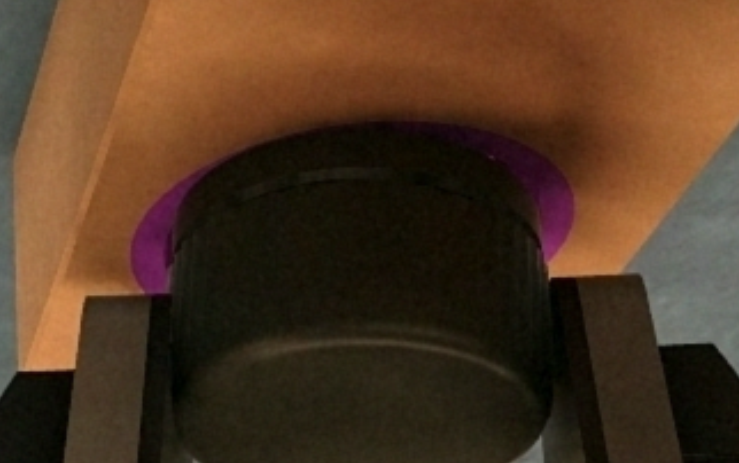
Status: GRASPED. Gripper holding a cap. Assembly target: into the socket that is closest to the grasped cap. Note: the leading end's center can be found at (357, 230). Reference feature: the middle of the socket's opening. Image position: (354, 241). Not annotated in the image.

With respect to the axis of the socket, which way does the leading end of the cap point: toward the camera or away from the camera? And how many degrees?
Away, 4 degrees
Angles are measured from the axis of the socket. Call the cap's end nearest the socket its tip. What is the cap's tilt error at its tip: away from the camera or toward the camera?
The tip is off by 4° away from the camera.
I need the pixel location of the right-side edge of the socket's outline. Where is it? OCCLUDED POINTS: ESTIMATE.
(542, 215)
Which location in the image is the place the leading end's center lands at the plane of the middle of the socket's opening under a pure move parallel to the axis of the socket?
(354, 207)
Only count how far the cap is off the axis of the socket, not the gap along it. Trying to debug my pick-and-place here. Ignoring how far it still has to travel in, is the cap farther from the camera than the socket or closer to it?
Closer
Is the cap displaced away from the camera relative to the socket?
No
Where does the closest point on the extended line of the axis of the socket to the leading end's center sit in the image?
(357, 264)
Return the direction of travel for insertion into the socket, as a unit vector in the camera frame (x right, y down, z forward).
[-0.13, -0.81, 0.57]
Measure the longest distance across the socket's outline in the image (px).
382 px
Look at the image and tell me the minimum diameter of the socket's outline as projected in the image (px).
182 px
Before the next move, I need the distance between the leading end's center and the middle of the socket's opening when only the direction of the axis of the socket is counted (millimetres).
2.1 mm
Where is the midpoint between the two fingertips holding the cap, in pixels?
(369, 426)
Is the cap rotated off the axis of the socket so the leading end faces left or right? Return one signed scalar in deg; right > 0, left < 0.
+6
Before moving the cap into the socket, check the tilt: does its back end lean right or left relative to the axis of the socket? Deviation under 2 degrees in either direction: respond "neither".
Left
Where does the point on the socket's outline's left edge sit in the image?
(165, 268)
